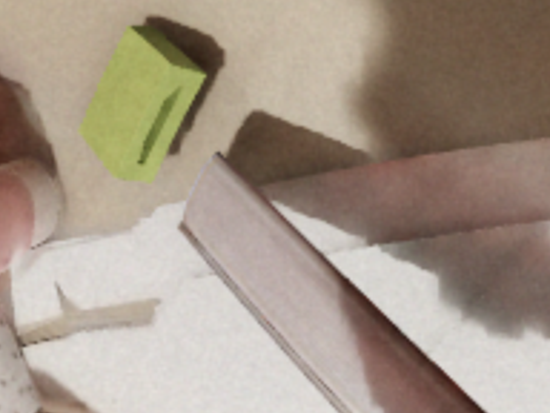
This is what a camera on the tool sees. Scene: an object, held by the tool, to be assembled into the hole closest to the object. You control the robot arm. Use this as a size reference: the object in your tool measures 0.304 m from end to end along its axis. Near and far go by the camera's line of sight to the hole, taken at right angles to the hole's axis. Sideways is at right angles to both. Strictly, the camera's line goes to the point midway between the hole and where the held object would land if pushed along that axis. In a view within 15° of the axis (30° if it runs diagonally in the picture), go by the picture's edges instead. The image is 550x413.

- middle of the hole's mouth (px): x=157, y=125
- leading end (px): x=195, y=189
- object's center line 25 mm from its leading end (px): x=231, y=229
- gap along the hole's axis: 29.1 mm
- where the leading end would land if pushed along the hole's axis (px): x=158, y=149
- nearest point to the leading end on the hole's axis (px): x=195, y=164
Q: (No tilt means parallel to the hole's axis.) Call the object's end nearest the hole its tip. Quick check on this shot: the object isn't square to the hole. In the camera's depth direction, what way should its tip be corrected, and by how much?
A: Toward the camera, 2°
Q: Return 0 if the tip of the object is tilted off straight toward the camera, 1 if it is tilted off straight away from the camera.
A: 1
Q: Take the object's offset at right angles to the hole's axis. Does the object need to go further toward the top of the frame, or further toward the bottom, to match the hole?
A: Further toward the top
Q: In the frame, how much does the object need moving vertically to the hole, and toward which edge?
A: 5.8 mm, toward the top edge
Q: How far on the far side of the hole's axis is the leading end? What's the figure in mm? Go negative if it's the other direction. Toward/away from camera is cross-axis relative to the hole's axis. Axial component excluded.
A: +8.8
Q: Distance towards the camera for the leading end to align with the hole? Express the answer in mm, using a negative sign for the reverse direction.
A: +8.8
